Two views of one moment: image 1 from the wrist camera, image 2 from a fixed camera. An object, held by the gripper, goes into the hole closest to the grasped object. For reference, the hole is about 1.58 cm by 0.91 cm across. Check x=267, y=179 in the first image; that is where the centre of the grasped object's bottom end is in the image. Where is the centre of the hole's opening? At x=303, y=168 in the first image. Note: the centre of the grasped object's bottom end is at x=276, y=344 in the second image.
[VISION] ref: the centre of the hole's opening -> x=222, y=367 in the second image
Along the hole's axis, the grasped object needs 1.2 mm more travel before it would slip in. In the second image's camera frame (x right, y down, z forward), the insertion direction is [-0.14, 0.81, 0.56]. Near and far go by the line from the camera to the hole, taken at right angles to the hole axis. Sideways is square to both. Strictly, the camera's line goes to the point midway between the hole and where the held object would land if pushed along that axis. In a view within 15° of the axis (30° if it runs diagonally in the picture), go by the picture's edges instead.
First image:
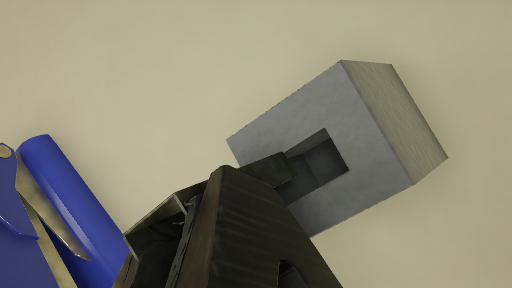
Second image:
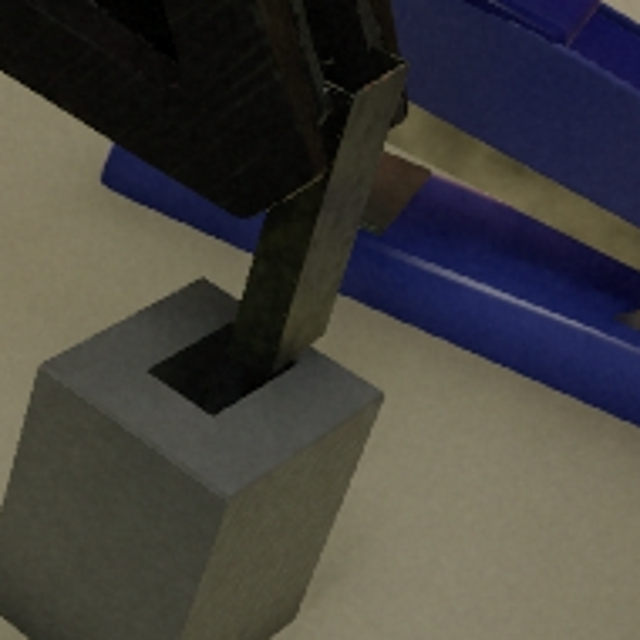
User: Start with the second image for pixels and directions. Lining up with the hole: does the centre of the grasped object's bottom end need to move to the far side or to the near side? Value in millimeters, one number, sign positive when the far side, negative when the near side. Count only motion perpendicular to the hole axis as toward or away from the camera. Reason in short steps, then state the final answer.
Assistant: The second image: leading end at x=276, y=344, hole at x=222, y=367
The first image: leading end at x=267, y=179, hole at x=303, y=168
Let g be the gap along the axis, d the offset away from the second image's camera, and s the offset to the right in the second image
s ≈ 4.5 mm
In the second image it looks 4.3 mm out along the axis: 0.82 g + 0.58 d - 0.01 s = 4.3
In the first image it looks -0.4 mm across the axis (down is positive): 0.57 d - 0.82 s = -0.4
Solving: g = 1.2 mm, d = 5.8 mm
Answer: -5.8
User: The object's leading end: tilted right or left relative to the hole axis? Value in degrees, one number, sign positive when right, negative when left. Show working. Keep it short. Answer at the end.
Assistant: Leading end at x=276, y=344
30 mm back along its center line: x=348, y=103
If it were straight, that would be at x=358, y=109
The difference has a component of 11.7 px left
At about 10.23 px/mm, that's 11.7 / 10.23 = 1.1 mm
Its rear end leans asin(1.1 / 30) = 2° that way, so its leading end points right
Answer: +2
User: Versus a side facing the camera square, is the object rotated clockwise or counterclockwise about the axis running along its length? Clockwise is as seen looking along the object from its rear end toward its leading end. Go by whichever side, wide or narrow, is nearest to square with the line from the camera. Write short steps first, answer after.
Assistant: Across its leading end, its midline runs from x=254, y=332 to x=297, y=355
Square to the camera, that would run from x=251, y=336 to x=300, y=351
So it's rolled about 21° clockwise
Answer: Clockwise
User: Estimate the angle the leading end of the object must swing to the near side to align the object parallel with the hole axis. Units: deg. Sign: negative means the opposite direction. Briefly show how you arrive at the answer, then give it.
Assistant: If it were straight, the object would be seen about 56° from end-on
It's seen about 57° from end-on
Its rear end leans 57 - 56 = 1° to the far side, so its leading end points to the near side
Answer: -1
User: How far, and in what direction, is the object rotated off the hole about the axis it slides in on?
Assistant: 4 degrees counterclockwise
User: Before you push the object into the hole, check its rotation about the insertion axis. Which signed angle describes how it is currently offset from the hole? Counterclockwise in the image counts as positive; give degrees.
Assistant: +4°
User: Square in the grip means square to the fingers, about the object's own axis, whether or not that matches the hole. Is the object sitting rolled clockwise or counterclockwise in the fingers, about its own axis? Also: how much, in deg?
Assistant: Counterclockwise, 1 degree
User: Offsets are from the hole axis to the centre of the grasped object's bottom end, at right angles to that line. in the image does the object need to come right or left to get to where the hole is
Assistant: left
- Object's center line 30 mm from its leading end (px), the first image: x=174, y=223
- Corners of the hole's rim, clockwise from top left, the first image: x=260, y=167, x=324, y=126, x=349, y=170, x=282, y=208
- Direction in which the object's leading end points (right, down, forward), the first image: [0.47, -0.15, 0.87]
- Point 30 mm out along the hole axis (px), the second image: x=301, y=131
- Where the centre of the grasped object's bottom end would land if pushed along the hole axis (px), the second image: x=273, y=352
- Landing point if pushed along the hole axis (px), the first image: x=270, y=178
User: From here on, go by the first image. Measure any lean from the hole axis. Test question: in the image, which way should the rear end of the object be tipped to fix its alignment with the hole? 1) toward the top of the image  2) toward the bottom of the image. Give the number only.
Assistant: 1
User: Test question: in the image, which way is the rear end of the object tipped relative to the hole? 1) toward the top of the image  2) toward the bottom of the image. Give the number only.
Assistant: 2
